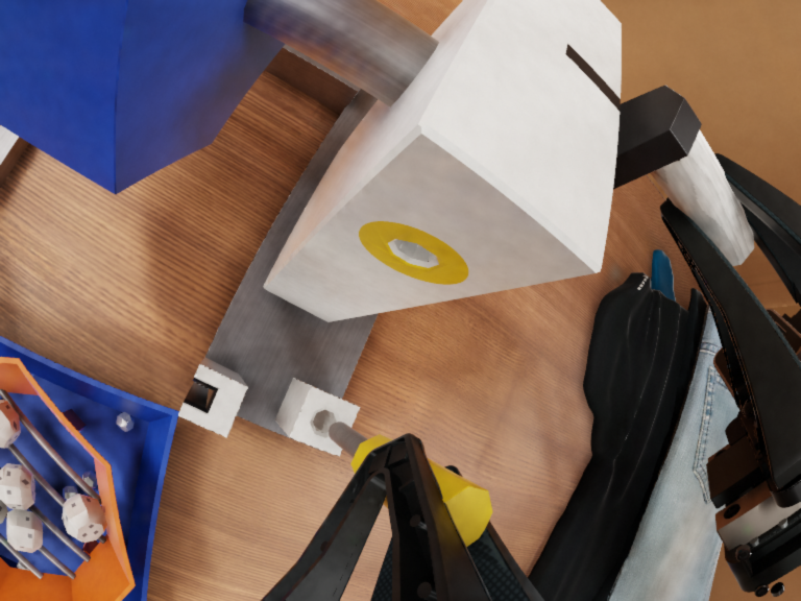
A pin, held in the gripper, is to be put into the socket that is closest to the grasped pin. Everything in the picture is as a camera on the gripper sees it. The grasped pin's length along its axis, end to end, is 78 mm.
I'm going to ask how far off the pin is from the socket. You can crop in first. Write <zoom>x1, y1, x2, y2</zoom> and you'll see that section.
<zoom>270, 380, 380, 490</zoom>
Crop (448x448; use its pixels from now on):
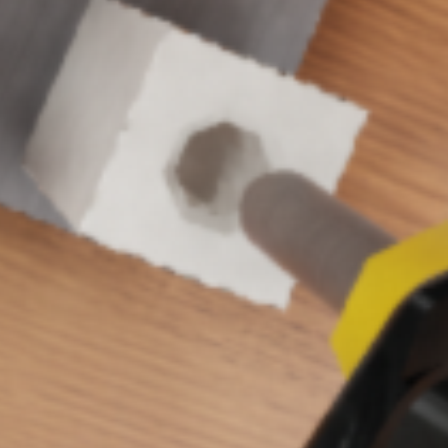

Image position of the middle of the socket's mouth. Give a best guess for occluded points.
(227, 172)

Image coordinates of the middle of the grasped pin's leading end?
(261, 196)

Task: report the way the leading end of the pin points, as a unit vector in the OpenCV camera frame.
[-0.50, 0.01, 0.87]

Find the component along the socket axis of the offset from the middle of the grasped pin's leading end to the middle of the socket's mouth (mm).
17.7

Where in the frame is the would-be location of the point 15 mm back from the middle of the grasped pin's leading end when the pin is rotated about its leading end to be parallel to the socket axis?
(313, 231)

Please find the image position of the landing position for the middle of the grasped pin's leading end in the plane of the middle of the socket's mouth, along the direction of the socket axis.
(211, 162)

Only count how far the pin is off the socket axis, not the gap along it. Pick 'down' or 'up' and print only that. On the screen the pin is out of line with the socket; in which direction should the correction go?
down

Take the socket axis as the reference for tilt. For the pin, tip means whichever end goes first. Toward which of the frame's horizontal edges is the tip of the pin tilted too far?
Toward the top edge

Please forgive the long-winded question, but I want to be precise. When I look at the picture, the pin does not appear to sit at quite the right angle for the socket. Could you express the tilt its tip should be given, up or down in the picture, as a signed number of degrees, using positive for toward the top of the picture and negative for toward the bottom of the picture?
-5°

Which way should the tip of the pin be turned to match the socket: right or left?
Right

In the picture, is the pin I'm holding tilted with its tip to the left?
Yes

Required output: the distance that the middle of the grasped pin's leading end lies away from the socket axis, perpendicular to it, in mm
2.0
